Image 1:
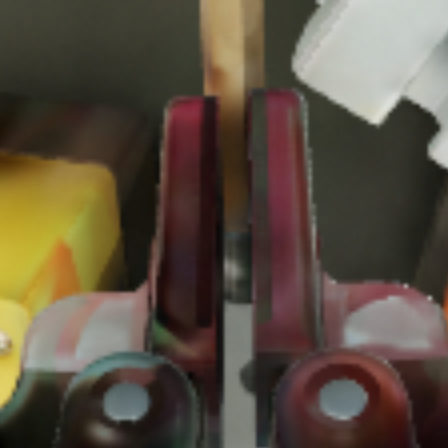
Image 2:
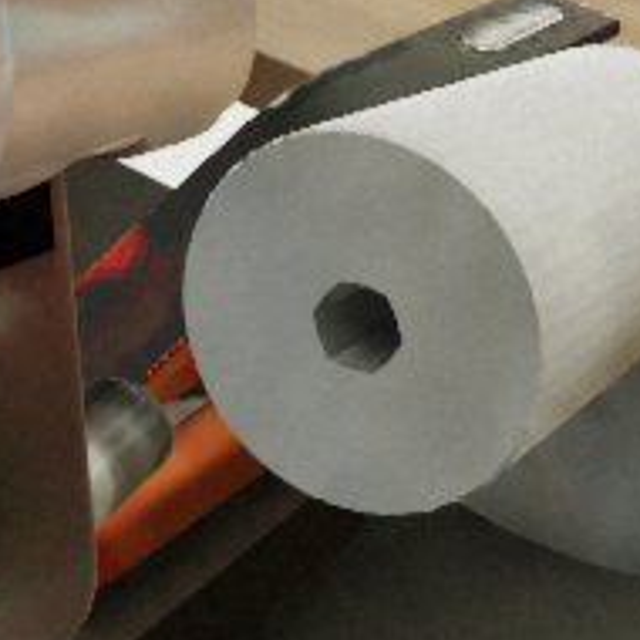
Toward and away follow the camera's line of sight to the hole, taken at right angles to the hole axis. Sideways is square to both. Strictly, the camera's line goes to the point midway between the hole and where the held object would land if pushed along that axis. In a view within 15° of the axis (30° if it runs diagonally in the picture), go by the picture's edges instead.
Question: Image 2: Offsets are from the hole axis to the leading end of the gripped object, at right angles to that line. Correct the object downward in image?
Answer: Yes
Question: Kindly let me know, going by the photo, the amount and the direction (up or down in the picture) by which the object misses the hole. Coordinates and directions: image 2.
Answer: Up, 1.7 mm
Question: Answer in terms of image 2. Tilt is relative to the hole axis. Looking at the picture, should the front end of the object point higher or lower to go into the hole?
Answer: lower
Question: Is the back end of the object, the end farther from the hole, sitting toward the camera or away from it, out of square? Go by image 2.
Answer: Away from it
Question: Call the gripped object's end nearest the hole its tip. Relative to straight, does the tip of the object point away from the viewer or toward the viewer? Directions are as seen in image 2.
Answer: toward
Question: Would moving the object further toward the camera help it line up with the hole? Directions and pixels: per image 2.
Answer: No
